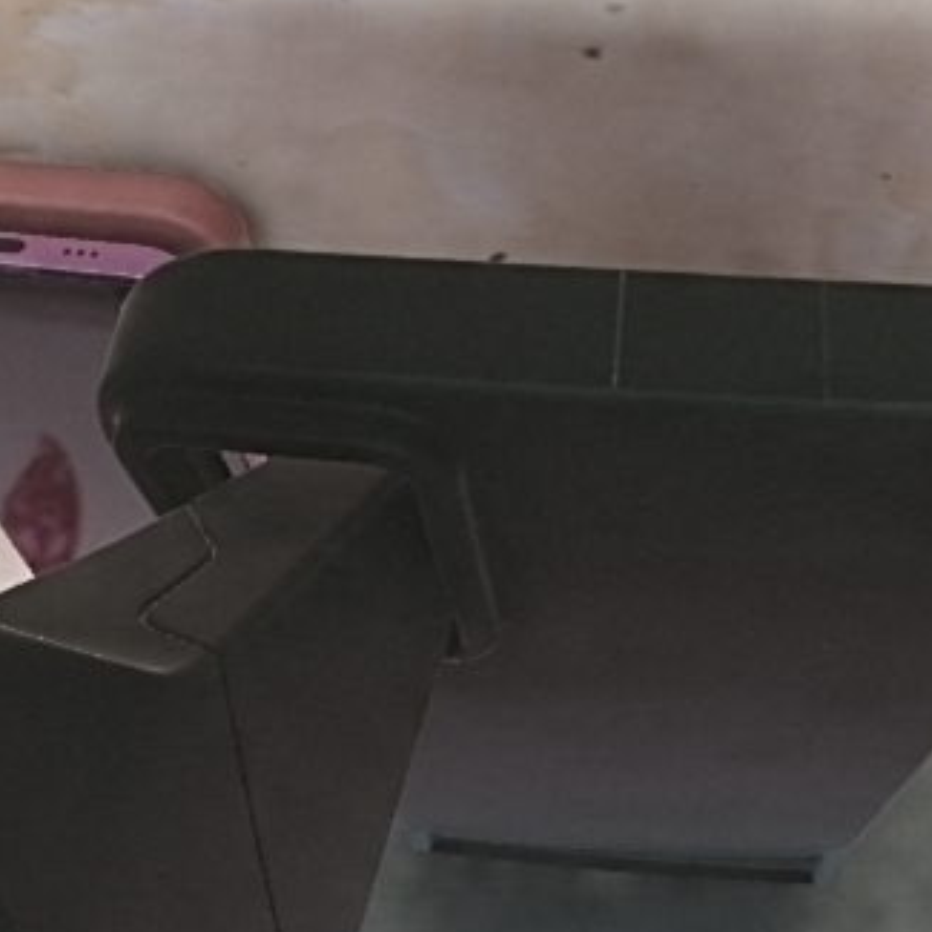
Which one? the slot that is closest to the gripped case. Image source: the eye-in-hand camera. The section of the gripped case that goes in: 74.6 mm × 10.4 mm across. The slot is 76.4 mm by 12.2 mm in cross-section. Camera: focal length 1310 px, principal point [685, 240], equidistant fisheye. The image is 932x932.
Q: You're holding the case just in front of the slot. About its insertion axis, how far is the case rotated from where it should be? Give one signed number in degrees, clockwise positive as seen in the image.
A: -2°
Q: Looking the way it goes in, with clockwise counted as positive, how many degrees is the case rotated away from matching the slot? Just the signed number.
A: -2
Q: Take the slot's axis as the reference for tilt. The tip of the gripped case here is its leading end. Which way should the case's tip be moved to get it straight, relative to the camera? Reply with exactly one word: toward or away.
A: toward
